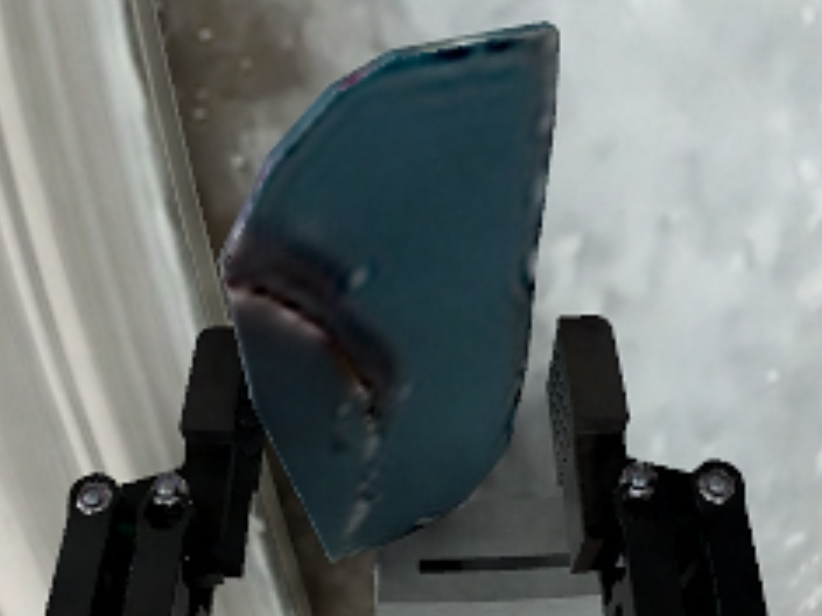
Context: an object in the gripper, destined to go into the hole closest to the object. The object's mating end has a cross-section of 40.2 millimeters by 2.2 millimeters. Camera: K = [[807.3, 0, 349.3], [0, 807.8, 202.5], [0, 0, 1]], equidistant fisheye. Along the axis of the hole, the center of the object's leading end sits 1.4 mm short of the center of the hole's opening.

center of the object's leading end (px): [412, 529]
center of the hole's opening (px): [519, 562]
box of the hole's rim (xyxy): [417, 550, 618, 572]
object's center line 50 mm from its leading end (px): [415, 391]
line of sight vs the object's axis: 25.3°
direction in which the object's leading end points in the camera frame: [0.06, 0.75, 0.66]
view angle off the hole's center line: 23.1°
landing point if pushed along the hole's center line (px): [412, 532]
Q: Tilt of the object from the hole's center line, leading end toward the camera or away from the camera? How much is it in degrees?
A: toward, 0.9°
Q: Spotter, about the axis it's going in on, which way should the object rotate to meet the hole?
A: Clockwise
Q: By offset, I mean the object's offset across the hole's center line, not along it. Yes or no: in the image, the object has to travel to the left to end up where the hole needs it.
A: No
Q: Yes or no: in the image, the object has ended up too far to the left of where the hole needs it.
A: Yes
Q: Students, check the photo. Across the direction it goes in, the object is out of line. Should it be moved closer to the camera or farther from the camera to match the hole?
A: Closer
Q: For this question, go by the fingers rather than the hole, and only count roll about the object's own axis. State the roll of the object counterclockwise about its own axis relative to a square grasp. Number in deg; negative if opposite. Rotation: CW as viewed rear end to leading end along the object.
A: 27.2
